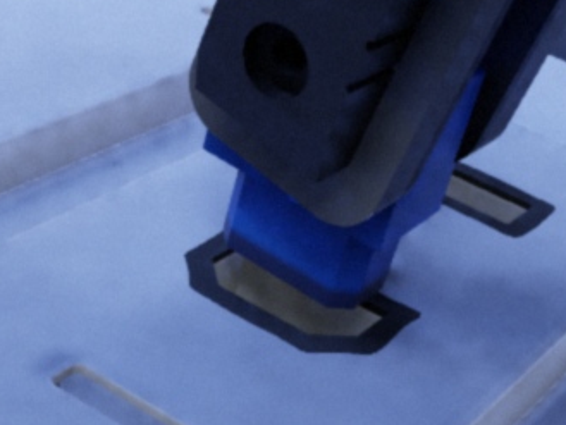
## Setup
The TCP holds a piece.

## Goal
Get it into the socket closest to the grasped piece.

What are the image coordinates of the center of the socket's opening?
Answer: (290, 290)

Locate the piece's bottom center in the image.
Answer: (296, 262)

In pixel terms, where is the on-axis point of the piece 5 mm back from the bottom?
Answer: (308, 223)

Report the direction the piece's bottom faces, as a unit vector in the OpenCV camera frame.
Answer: [-0.26, 0.82, 0.51]

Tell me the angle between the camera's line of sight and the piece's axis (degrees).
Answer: 56

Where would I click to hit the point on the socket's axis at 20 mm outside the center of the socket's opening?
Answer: (328, 119)

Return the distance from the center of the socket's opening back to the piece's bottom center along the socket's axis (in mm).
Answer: 3.2

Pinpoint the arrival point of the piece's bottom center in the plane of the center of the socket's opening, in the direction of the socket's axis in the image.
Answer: (291, 288)

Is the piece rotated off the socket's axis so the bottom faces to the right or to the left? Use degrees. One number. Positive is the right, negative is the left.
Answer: -4

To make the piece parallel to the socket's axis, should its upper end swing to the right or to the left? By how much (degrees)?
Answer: 4 degrees left

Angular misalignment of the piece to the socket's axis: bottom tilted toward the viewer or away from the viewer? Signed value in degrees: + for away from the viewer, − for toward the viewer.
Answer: 3
